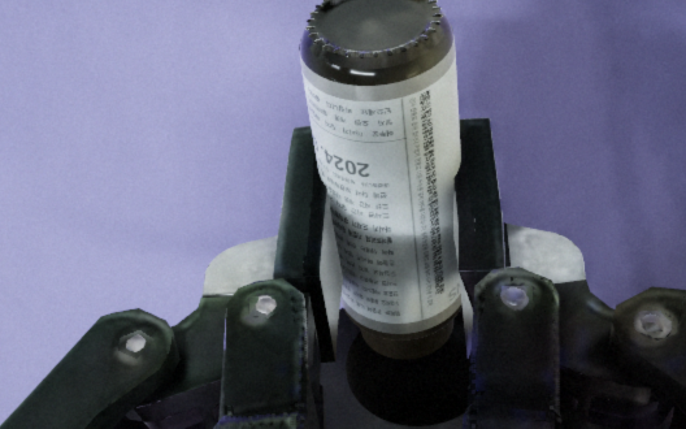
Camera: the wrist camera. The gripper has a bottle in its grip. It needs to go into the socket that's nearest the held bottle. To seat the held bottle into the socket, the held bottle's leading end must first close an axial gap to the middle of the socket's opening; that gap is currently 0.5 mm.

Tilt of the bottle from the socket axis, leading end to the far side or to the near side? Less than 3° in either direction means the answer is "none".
none
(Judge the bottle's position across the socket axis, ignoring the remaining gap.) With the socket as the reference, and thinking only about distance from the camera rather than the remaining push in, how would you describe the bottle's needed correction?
Closer to the camera
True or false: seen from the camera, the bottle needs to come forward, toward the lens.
True
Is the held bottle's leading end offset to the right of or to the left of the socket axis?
left
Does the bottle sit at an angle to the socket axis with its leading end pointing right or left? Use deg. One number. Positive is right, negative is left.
-1
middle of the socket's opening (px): x=419, y=361
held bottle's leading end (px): x=406, y=321
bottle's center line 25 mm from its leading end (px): x=396, y=229
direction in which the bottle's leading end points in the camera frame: [0.10, 0.78, 0.61]
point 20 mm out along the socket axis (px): x=410, y=290
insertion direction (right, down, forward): [0.12, 0.77, 0.62]
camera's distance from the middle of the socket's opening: 19.8 cm
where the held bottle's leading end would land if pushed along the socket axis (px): x=407, y=323
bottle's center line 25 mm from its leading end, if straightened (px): x=394, y=230
